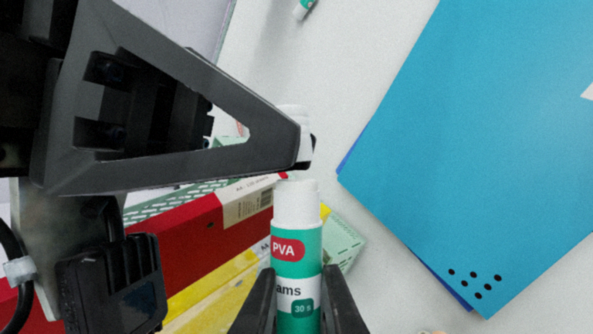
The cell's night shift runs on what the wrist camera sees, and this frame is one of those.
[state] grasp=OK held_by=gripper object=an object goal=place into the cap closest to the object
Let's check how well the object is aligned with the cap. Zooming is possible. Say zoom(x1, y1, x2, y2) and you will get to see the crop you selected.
zoom(140, 84, 390, 334)
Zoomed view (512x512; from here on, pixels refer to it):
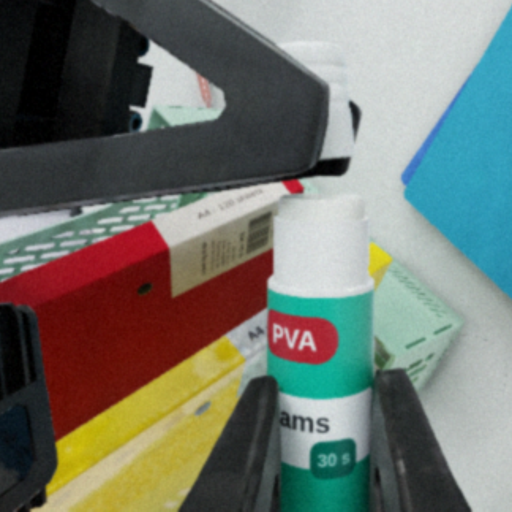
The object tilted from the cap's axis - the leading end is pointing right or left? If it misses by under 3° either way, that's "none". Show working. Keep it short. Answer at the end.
Leading end at [321, 195]
50 mm back along its center line: [319, 469]
If it were straight, that would be at [350, 469]
The difference has a component of 30.9 px left
At about 5.49 px/mm, that's 30.9 / 5.49 = 5.6 mm
Its rear end leans asin(5.6 / 50) = 6° that way, so its leading end points right
Answer: right
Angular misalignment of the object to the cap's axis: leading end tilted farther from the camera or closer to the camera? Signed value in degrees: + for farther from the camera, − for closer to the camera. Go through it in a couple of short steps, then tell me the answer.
If it were straight, the object would be seen about 93° from end-on
It's seen about 93° from end-on
Its rear end leans 93 - 93 = 0°
Answer: 0
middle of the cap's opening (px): [302, 161]
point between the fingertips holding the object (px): [322, 398]
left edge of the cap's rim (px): [254, 166]
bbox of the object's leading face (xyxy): [278, 192, 364, 197]
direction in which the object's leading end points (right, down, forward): [0.01, -1.00, -0.01]
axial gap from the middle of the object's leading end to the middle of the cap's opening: 6.5 mm
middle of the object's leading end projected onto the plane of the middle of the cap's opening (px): [317, 159]
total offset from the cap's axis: 3.3 mm
